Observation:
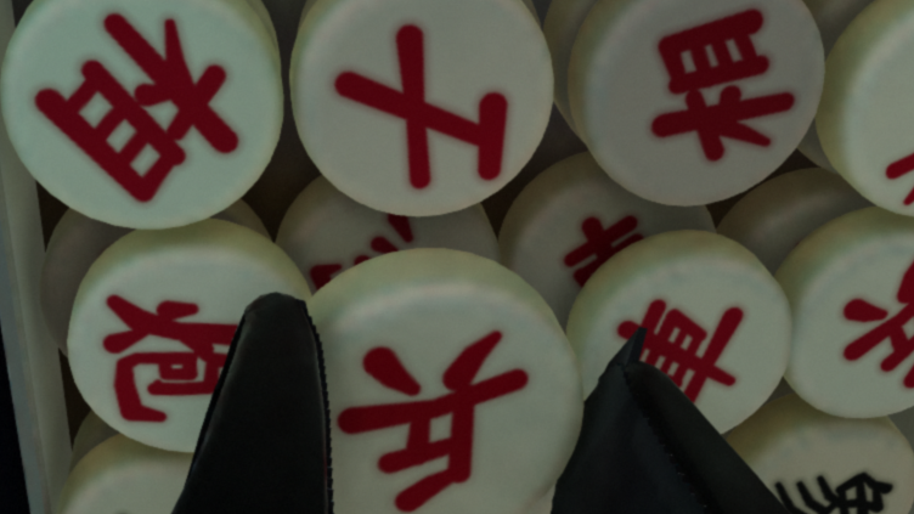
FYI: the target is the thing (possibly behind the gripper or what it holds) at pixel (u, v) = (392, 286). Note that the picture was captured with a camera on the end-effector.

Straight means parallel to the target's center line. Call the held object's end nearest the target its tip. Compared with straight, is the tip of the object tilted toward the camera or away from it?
The tip is tilted 4° away from the camera.

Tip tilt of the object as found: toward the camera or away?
As found, the tip is tilted 4° away from the camera.

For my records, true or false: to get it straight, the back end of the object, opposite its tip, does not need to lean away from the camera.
False

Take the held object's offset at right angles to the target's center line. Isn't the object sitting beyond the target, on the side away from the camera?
No

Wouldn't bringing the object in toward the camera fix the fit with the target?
No

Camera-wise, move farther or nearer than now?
Farther
